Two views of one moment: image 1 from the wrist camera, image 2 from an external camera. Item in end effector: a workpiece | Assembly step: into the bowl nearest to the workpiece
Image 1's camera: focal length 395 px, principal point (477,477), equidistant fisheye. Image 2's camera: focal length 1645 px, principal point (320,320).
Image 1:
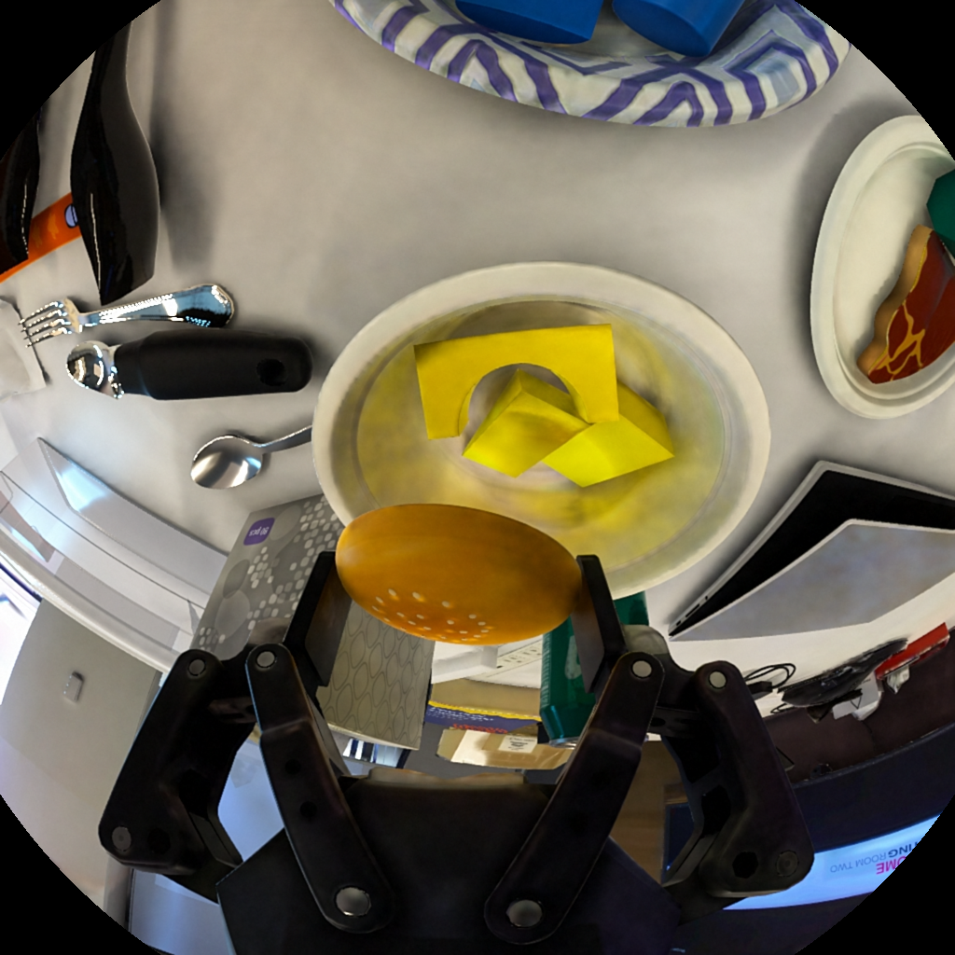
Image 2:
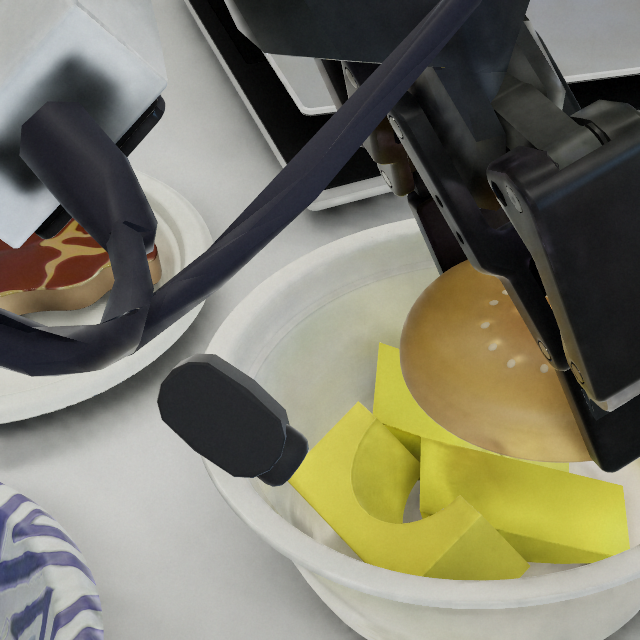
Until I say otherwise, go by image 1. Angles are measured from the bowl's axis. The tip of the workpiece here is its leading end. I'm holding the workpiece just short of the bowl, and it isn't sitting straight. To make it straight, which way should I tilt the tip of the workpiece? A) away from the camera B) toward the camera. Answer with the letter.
A
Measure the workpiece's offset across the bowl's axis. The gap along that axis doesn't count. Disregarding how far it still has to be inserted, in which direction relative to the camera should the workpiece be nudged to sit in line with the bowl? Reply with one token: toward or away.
toward
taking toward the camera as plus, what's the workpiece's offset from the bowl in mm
-7.6 mm
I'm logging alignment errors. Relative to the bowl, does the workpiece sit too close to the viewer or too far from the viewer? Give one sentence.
It sits too far from the viewer.
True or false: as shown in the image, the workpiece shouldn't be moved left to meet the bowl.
True
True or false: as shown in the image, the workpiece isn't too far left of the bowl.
False
